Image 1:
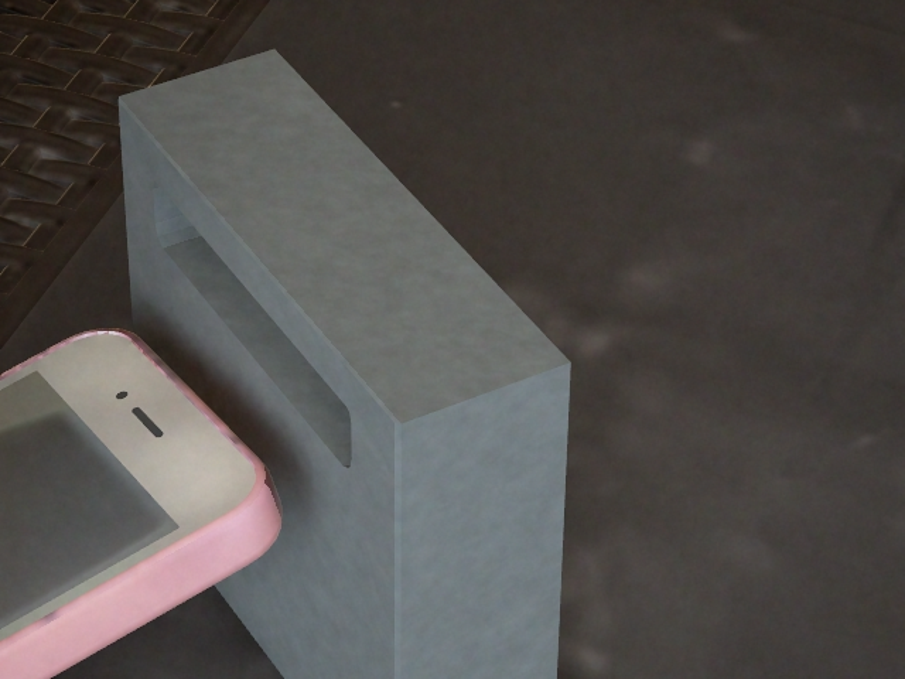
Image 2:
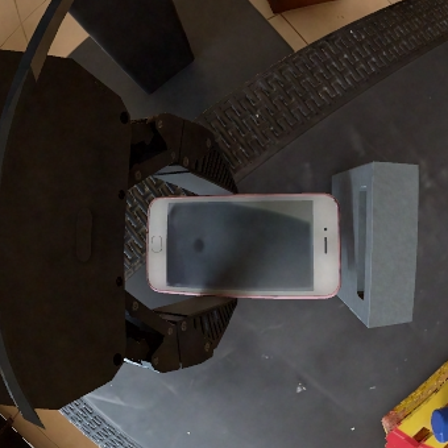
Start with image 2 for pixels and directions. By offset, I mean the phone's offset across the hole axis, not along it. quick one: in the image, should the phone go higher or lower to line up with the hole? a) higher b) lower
a
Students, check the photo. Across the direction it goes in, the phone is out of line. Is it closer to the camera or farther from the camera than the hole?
Farther
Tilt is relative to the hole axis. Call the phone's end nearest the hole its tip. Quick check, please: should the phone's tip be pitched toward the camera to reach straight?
No
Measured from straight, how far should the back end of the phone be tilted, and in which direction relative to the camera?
12°, toward the camera
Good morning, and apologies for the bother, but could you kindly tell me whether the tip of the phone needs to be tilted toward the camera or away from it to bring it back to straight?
Away
